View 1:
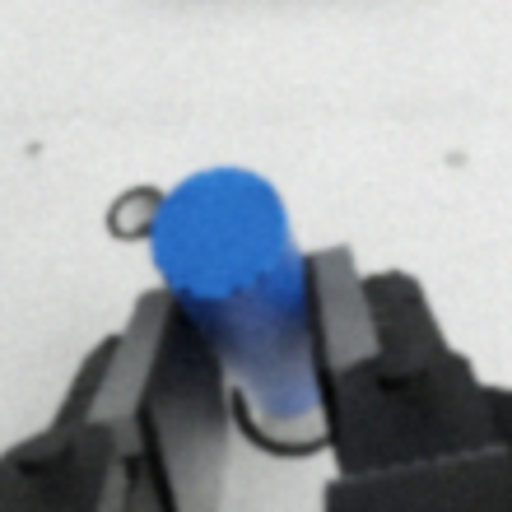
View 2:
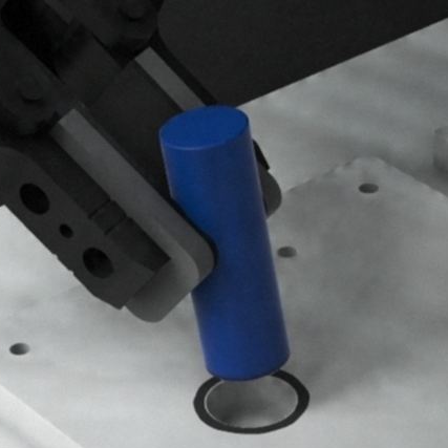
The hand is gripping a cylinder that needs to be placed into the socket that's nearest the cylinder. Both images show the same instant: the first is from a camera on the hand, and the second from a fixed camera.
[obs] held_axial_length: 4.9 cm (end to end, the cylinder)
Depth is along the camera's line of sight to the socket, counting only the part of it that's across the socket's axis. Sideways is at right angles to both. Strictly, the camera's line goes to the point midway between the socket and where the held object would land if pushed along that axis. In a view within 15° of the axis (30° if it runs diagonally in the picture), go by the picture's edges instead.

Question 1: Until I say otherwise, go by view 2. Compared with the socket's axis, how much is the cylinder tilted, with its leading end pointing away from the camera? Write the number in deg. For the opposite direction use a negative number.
-2
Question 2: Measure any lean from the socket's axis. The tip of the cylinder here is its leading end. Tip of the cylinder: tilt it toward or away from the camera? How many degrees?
Away, 2°
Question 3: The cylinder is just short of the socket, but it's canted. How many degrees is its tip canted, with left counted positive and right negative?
-7°
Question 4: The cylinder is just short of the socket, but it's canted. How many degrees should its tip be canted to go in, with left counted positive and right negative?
+7°
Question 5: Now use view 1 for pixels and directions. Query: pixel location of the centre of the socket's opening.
(298, 388)
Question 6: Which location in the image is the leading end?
(286, 365)
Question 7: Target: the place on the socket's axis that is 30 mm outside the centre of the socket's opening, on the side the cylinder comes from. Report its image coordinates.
(252, 299)
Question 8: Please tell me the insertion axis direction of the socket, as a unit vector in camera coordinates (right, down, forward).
[0.22, 0.68, 0.69]
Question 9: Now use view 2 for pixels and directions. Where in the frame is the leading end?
(247, 359)
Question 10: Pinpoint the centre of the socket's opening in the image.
(251, 400)
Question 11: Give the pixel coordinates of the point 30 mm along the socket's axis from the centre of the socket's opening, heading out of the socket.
(245, 264)
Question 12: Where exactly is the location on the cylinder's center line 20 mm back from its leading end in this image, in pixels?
(230, 267)
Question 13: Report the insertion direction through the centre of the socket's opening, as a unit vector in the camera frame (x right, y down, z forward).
[0.07, 0.84, 0.54]
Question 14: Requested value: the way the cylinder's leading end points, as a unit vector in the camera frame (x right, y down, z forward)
[0.19, 0.85, 0.50]
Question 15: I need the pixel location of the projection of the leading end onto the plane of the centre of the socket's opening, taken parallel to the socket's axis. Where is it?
(249, 400)
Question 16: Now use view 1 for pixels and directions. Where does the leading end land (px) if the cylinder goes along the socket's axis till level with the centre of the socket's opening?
(299, 389)
